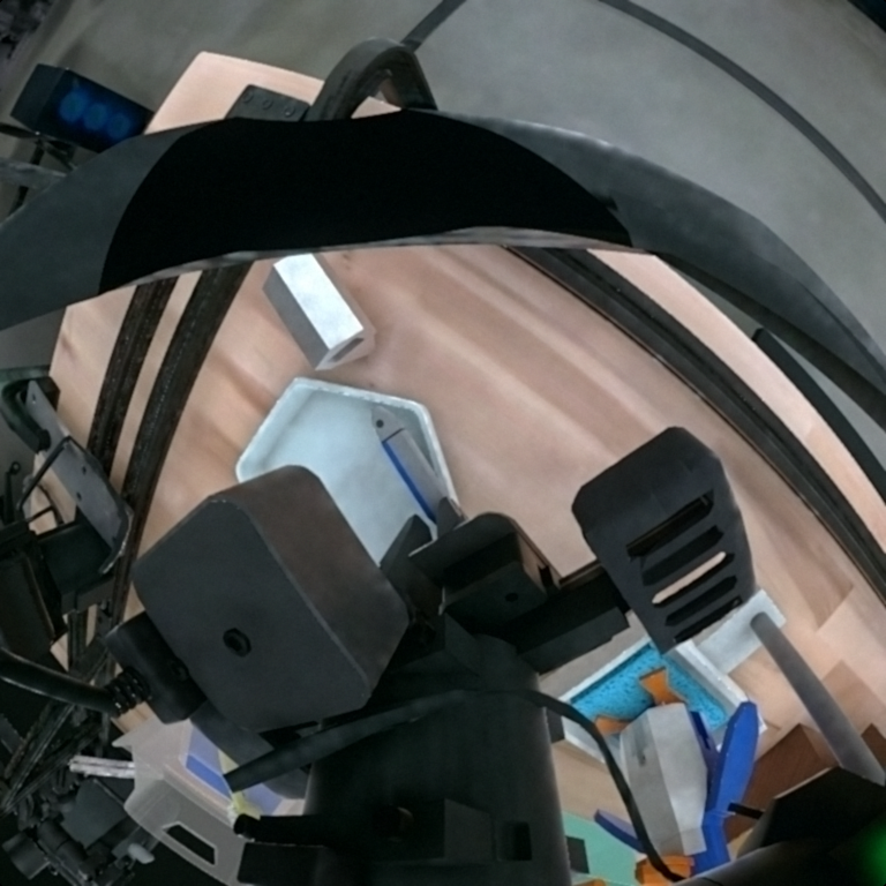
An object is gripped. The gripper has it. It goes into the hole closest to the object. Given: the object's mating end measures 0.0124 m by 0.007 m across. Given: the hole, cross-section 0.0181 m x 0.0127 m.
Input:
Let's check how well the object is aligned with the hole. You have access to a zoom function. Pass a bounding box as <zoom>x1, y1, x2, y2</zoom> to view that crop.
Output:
<zoom>220, 270, 450, 500</zoom>
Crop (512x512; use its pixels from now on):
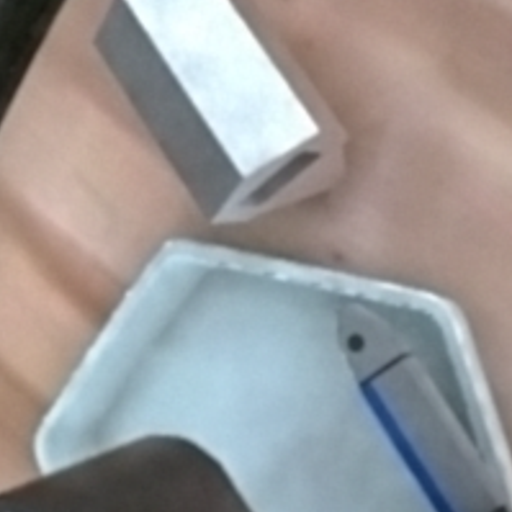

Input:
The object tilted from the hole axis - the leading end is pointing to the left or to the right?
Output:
right

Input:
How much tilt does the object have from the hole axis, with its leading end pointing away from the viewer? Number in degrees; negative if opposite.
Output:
5

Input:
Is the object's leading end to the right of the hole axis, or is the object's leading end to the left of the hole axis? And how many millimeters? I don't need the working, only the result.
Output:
3.8 mm left

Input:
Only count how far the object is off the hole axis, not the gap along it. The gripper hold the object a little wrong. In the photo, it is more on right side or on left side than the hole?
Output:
Left side
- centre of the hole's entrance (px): [280, 179]
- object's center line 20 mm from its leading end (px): [397, 390]
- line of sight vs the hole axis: 75 deg
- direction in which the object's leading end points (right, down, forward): [-0.54, -0.84, 0.04]
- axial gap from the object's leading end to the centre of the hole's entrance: 28.1 mm
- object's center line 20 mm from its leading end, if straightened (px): [401, 387]
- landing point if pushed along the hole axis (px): [268, 194]
